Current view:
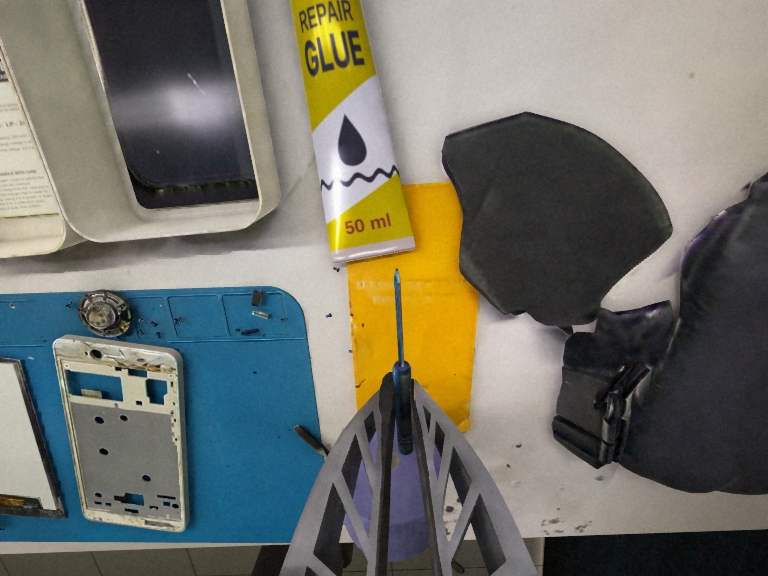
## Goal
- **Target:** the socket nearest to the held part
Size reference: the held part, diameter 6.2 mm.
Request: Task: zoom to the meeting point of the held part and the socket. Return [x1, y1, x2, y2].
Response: [360, 400, 480, 520]
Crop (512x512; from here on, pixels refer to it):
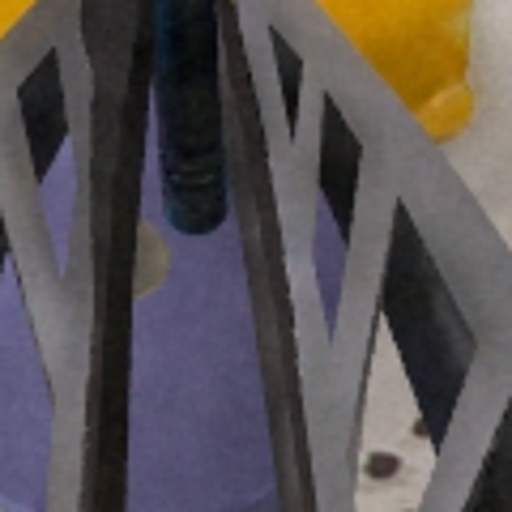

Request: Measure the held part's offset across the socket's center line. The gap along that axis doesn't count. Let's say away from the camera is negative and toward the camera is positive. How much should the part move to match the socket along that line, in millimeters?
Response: -4.0 mm

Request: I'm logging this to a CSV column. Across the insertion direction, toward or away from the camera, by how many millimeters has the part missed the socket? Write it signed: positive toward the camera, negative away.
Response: 4.0

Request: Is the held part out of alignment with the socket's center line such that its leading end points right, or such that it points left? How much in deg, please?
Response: 1° right

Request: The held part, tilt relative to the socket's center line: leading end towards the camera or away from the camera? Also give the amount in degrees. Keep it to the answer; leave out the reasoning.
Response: 3° towards

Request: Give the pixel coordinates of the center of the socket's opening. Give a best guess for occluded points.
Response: (127, 258)

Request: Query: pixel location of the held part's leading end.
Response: (195, 208)

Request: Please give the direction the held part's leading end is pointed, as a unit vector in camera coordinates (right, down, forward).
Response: [0.06, 0.84, 0.53]

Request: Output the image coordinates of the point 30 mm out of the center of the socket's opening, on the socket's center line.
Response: (113, 76)

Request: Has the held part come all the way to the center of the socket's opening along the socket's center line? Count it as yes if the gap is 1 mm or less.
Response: no

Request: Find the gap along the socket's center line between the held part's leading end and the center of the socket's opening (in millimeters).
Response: 15.4

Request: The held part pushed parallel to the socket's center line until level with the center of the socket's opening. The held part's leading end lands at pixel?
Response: (197, 296)

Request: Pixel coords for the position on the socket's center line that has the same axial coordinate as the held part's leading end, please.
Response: (120, 170)

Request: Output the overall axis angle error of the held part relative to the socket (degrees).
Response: 3
